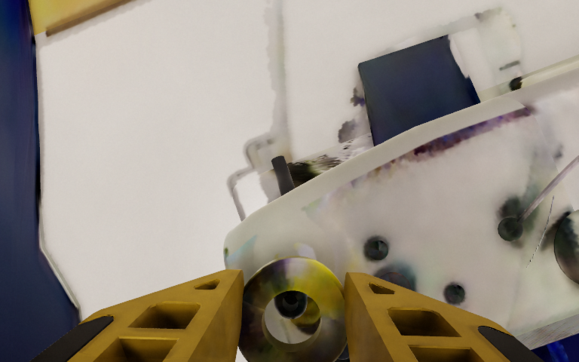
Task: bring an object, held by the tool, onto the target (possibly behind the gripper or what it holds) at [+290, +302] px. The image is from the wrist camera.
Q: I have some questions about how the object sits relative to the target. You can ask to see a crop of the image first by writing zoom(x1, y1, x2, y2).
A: zoom(200, 172, 390, 362)
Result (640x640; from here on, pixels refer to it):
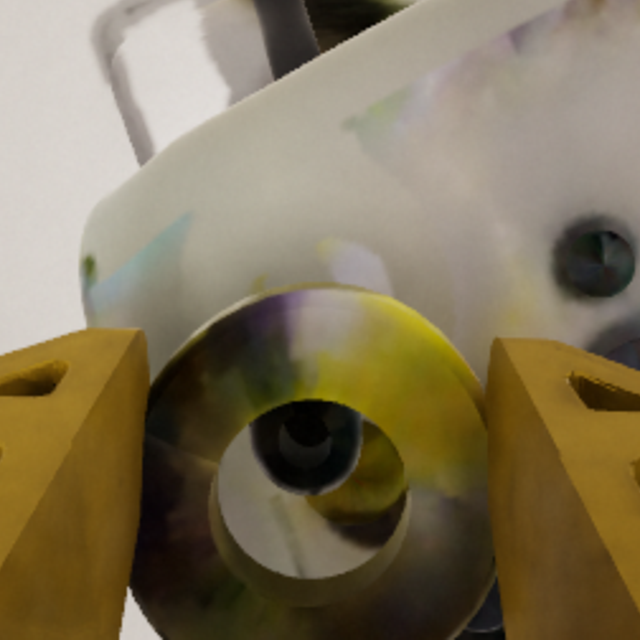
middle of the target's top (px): (306, 440)
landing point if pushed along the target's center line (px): (309, 457)
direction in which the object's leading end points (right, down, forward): [0.03, 0.04, 1.00]
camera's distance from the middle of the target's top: 10.9 cm
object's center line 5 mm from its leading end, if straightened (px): (306, 499)
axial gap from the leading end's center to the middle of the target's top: 4.8 mm
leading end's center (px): (308, 477)

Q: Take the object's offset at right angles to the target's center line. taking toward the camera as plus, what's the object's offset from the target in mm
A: -1.6 mm

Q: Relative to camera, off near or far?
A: Far
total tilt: 1°
